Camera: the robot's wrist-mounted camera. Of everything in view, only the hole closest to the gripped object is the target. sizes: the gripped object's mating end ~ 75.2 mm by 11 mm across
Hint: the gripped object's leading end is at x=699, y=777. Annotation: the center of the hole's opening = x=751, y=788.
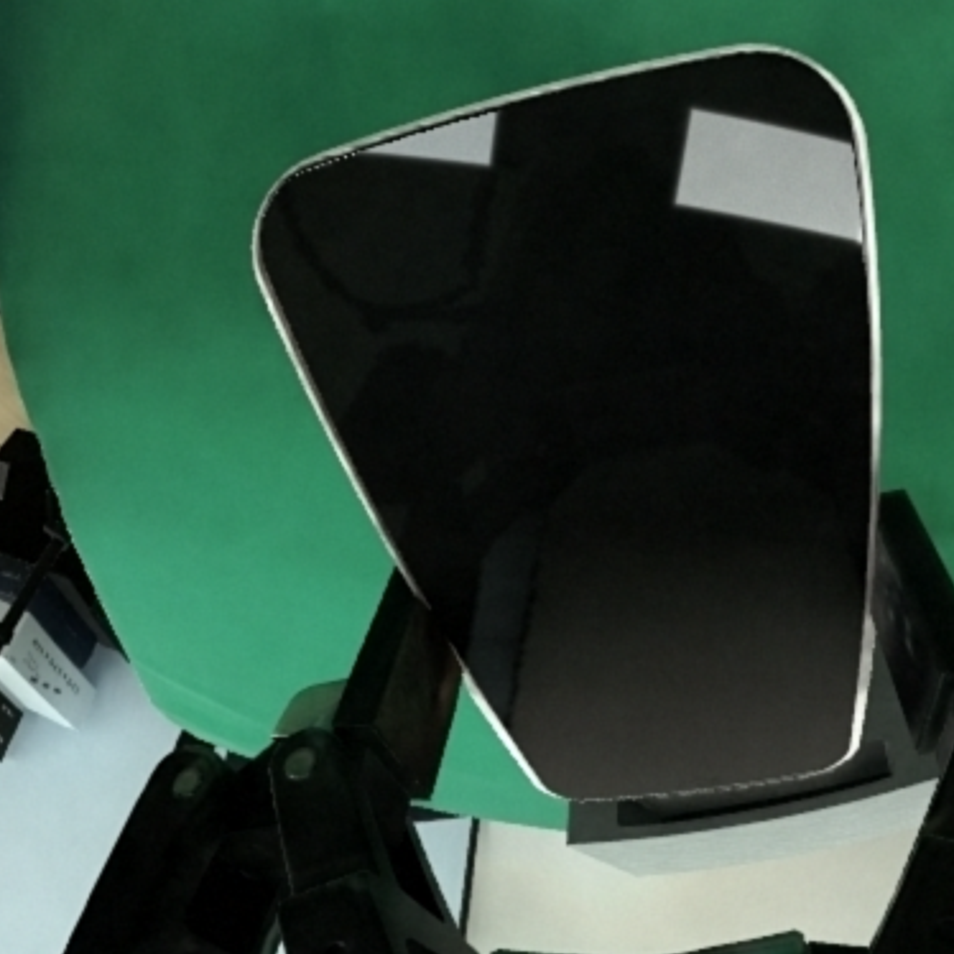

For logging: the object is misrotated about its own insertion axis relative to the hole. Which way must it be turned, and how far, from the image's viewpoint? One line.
clockwise 2 degrees
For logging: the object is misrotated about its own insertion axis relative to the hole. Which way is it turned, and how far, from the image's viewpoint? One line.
counterclockwise 2 degrees
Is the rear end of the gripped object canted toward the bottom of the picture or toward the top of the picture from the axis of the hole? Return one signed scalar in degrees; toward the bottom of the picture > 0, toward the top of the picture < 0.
-6
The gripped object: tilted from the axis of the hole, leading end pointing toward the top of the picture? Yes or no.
no
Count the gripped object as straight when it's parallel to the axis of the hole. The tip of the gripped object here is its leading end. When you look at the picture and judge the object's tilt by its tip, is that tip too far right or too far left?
The tip is too far left.
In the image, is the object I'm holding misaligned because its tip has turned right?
No
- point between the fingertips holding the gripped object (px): x=649, y=541
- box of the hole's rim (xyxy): [616, 734, 896, 828]
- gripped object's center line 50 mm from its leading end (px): x=670, y=666
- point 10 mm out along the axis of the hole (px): x=742, y=779
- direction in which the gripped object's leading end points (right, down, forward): [0.23, 0.86, 0.45]
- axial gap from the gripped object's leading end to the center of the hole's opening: 0.0218 m
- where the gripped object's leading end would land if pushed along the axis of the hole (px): x=722, y=798
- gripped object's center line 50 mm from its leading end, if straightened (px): x=620, y=700
